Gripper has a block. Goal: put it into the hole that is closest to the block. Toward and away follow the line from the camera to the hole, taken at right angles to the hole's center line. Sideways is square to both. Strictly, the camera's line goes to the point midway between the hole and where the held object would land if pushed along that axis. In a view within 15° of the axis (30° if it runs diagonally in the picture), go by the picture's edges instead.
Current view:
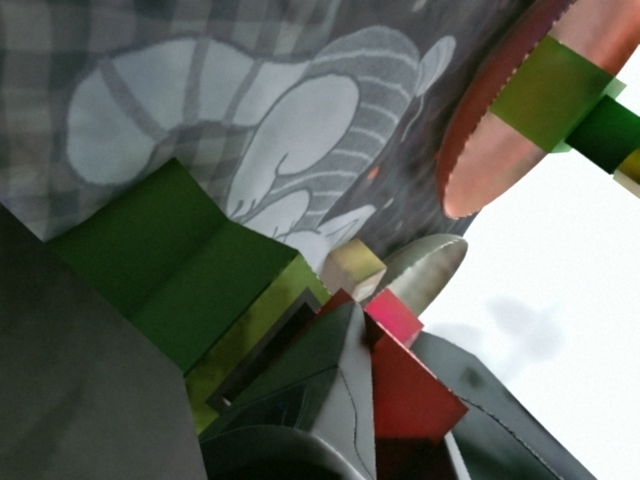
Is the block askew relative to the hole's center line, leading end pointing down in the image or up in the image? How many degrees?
Up, 13°
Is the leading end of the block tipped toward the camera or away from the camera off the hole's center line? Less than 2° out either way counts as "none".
Away
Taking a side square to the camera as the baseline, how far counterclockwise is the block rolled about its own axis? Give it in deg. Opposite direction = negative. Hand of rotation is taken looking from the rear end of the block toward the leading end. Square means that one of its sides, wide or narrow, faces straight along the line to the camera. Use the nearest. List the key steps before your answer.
Across its leading end, its midline runs from (301, 402) to (377, 320)
Square to the camera, that would run from (293, 395) to (384, 328)
So it's rolled about 13° counterclockwise
Answer: 13
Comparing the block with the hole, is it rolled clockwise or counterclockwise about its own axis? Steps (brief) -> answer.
Across its leading end, its midline runs from (301, 402) to (377, 320)
Matched to the hole, that would run from (296, 398) to (381, 325)
So it's rolled about 7° counterclockwise
Answer: Counterclockwise
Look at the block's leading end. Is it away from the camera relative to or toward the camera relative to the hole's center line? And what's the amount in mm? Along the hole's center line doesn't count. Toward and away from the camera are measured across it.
Away, 0.4 mm
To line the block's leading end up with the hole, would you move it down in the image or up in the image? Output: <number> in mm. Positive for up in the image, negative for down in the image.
-10.8
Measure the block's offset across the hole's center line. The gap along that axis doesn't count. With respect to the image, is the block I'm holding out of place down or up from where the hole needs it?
up
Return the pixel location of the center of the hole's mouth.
(294, 379)
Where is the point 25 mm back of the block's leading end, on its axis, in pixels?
(374, 412)
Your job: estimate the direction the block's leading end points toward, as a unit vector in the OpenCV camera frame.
[-0.28, -0.23, 0.93]
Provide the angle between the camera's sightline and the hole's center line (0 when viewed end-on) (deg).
47°
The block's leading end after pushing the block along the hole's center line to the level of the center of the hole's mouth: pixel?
(317, 347)
